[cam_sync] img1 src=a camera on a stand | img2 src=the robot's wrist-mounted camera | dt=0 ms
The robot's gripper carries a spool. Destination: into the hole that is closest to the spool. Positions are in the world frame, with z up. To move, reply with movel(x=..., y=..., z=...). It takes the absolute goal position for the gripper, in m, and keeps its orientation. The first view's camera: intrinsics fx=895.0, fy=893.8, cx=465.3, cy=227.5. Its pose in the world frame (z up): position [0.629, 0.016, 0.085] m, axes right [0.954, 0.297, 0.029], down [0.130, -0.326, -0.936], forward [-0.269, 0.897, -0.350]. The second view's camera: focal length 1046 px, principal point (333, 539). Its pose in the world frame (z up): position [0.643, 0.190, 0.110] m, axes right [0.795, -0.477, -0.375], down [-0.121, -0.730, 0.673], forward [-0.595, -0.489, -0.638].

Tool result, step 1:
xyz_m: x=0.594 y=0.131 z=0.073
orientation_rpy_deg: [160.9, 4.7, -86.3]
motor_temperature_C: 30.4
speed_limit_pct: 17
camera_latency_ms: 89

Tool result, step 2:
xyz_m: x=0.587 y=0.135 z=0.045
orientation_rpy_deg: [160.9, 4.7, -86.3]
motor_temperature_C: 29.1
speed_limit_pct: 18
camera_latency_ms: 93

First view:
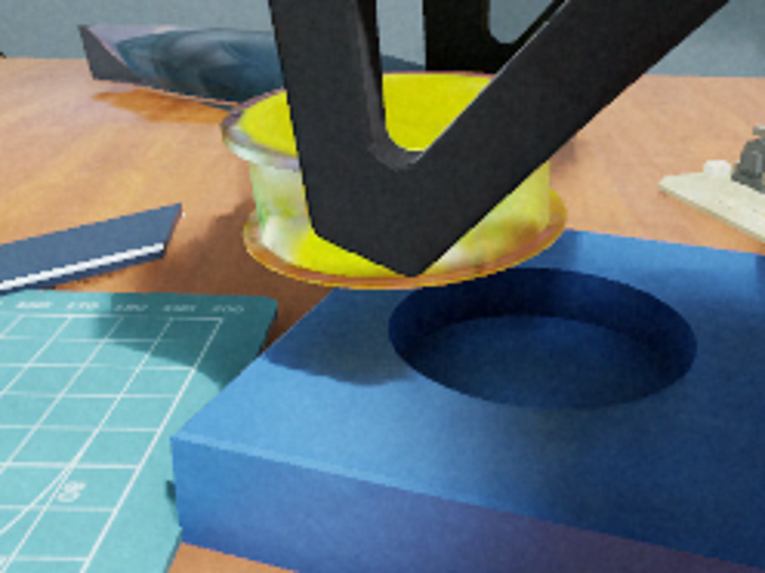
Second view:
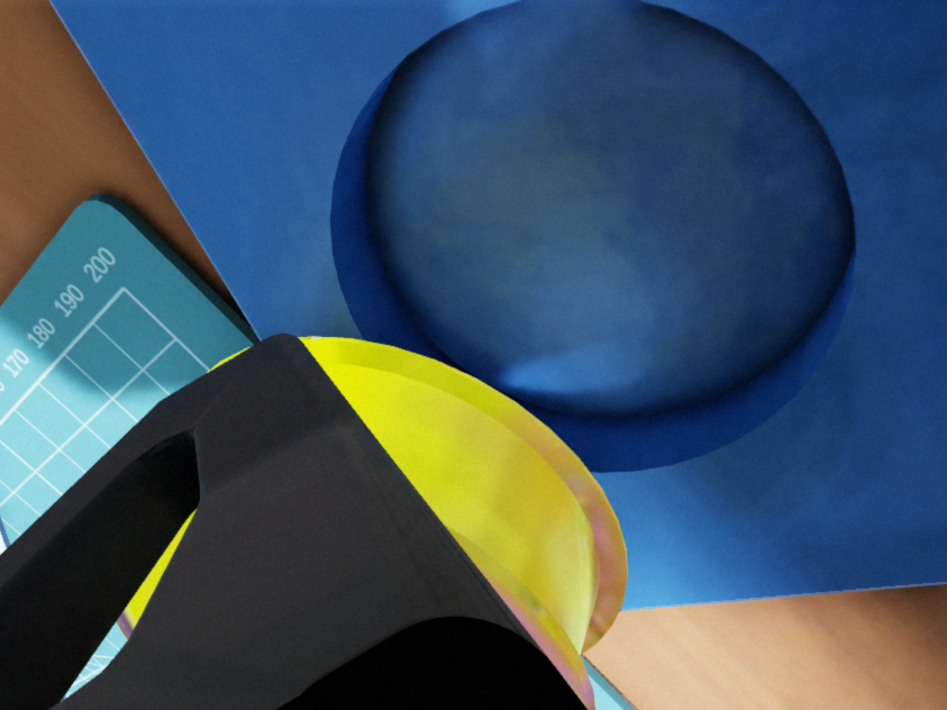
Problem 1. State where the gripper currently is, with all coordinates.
x=0.587 y=0.135 z=0.045
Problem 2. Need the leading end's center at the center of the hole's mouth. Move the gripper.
movel(x=0.606, y=0.147, z=0.024)
